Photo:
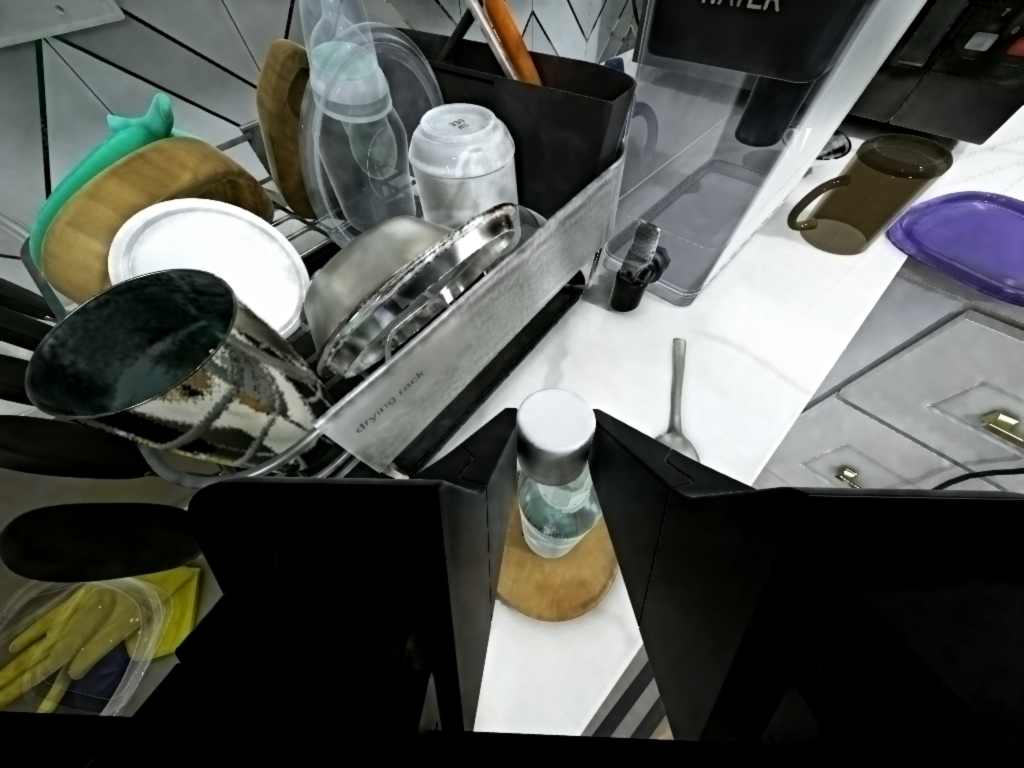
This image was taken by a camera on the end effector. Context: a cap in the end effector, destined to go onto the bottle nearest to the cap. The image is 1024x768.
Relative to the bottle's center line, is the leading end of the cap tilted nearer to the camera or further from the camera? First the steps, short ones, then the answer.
If it were straight, the cap would be seen about 19° from end-on
It's seen about 30° from end-on
Its top leans 30 - 19 = 11° further from the camera, so its leading end points nearer to the camera
=> Nearer
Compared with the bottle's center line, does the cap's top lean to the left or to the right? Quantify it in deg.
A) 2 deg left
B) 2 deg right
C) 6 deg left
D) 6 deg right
A
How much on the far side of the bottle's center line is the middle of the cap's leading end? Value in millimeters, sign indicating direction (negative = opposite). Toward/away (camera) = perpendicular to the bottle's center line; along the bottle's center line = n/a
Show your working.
Leading end at (551, 453), bottle at (568, 469)
Gap along the axis ≈ 4.2 mm
Pushed straight on, it lands at (551, 457)
Its miss has a component of 6.8 px further from the camera
Scale that way ≈ 2.87 px/mm
Offset = 6.8 / 2.87 = 2.4 mm
=> 2.4
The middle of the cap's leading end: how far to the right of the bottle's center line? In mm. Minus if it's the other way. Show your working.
Leading end at (551, 453), bottle at (568, 469)
Gap along the axis ≈ 4.2 mm
Pushed straight on, it lands at (551, 457)
Its miss has a component of 20.1 px to the left
Scale that way ≈ 3.02 px/mm
Offset = 20.1 / 3.02 = 6.7 mm
=> -6.7
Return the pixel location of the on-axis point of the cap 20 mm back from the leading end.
(555, 418)
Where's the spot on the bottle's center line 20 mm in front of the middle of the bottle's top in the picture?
(575, 449)
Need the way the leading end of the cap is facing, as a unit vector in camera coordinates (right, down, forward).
[0.04, 0.66, 0.75]
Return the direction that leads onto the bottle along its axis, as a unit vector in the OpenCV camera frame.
[0.05, 0.52, 0.86]
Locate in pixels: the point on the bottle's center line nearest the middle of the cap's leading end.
(570, 466)
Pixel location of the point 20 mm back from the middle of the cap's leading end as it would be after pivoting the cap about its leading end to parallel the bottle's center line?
(555, 429)
